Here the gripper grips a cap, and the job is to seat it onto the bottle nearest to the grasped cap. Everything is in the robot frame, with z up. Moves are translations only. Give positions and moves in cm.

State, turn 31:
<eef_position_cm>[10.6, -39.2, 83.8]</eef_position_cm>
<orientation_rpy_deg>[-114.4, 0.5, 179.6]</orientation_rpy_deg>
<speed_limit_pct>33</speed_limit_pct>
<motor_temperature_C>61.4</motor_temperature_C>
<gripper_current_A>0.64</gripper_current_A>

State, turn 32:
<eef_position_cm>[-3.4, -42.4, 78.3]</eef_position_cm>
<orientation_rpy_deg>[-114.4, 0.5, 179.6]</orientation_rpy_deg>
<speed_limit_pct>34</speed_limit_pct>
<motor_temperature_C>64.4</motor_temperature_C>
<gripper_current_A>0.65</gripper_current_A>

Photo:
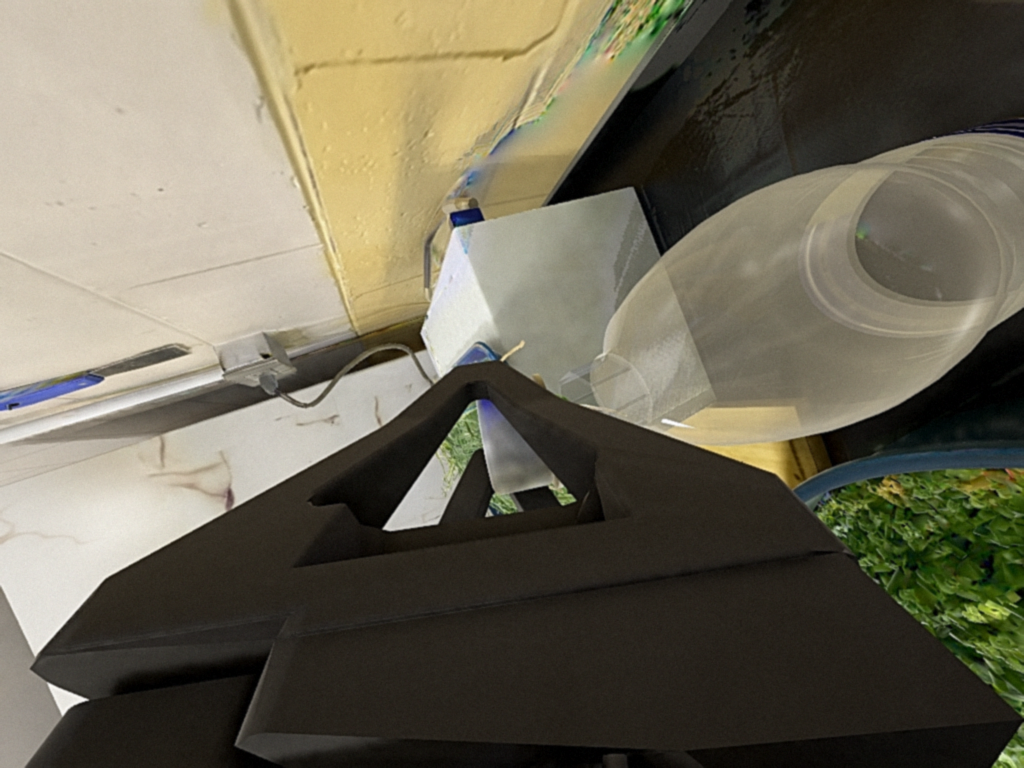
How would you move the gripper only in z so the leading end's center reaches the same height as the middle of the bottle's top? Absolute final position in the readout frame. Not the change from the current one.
[-3.4, -42.4, 77.0]
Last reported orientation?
[-114.4, 0.5, 179.6]
